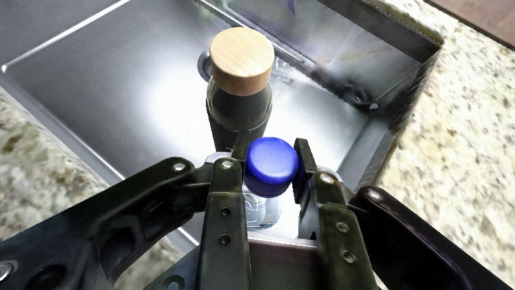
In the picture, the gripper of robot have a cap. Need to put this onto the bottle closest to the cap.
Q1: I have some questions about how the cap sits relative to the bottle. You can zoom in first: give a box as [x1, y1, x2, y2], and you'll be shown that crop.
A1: [220, 110, 320, 210]
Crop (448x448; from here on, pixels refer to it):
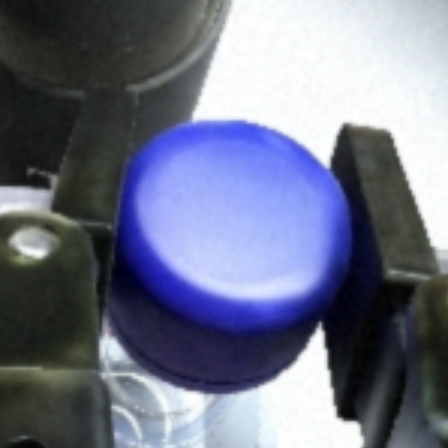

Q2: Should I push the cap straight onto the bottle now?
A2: No. Tilt the cap's upper end 12 deg down in the image, pivoting on its lower end. Shift the cap 1.4 mm left and 2.4 mm down in the image. Then guide it straight on.

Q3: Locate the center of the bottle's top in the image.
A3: (168, 349)

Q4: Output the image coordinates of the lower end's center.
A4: (209, 287)

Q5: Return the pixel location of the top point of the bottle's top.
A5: (168, 279)

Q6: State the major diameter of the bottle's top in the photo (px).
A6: 144 px

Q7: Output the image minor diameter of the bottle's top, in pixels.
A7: 138 px

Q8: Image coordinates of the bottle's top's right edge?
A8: (239, 350)

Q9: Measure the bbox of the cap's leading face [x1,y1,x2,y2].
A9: [99, 192, 318, 395]

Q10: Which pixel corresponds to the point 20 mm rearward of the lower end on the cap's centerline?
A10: (234, 216)

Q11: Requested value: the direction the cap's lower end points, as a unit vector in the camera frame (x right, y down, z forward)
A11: [-0.11, 0.55, 0.83]

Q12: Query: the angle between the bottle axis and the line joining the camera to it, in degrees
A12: 11 deg

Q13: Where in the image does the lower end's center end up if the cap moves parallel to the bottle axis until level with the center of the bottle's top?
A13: (176, 336)
